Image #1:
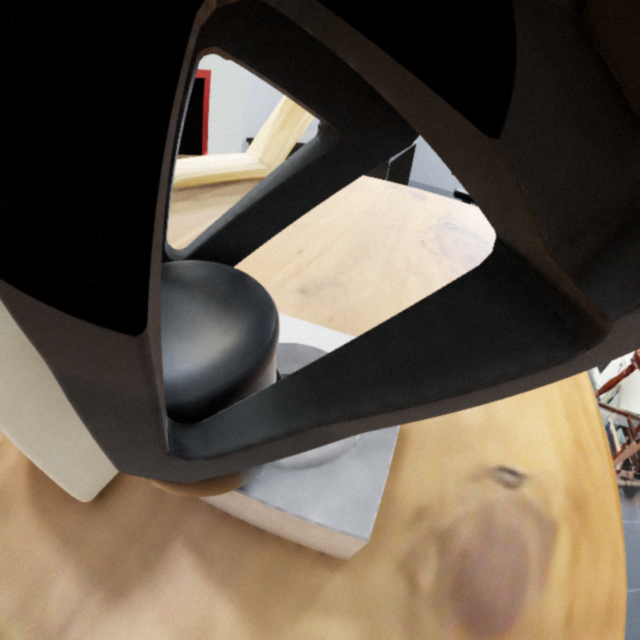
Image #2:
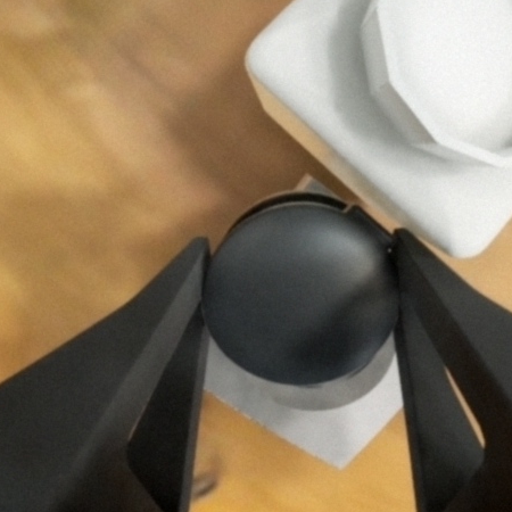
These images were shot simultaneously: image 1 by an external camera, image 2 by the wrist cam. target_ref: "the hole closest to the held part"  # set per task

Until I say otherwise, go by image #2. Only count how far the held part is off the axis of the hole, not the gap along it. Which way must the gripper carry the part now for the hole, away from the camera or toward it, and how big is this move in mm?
Away from the camera, 26 mm.
